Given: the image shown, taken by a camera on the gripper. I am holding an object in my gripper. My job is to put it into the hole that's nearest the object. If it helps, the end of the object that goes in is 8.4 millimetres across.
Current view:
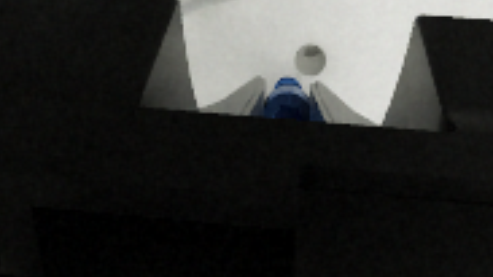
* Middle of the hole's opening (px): [310, 60]
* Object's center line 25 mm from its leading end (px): [286, 116]
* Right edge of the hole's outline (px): [326, 61]
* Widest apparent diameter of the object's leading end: 32 px
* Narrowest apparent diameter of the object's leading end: 29 px
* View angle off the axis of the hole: 21.4 degrees
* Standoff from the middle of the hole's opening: 4.7 mm
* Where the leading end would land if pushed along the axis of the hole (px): [288, 84]
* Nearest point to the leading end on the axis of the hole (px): [310, 67]
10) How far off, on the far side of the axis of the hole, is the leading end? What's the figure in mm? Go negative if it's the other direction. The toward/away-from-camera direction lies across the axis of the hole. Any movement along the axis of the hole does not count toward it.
7.2
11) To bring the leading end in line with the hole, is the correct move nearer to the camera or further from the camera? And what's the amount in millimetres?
Nearer, 7.2 mm
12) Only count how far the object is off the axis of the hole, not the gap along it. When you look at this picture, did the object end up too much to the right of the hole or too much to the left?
left
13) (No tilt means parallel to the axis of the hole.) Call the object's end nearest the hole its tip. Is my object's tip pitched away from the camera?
Yes.
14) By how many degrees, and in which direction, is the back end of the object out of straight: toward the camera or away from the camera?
11.8°, toward the camera
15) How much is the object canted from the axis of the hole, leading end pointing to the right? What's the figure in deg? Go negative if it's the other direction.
-0.4
